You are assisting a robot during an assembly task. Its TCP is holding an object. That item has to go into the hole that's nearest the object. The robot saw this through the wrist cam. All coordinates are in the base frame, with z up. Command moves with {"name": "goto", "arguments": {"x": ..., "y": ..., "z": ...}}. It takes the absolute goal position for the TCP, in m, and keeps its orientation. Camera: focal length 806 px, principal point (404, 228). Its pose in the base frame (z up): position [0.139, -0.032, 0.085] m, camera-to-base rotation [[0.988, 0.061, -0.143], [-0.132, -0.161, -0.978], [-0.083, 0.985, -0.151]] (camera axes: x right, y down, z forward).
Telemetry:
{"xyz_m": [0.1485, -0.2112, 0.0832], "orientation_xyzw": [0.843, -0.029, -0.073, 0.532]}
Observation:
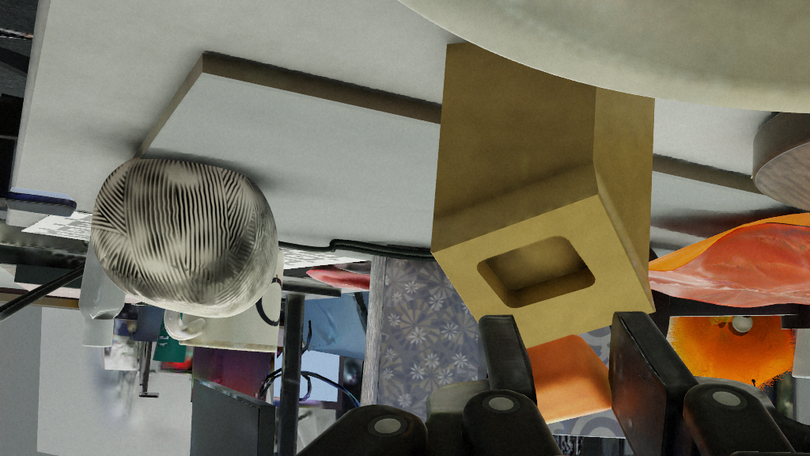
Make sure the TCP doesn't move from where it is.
{"name": "goto", "arguments": {"x": 0.1485, "y": -0.2112, "z": 0.0832}}
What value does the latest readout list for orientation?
[0.843, -0.029, -0.073, 0.532]
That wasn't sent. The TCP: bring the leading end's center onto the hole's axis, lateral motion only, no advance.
{"name": "goto", "arguments": {"x": 0.1463, "y": -0.2113, "z": 0.0835}}
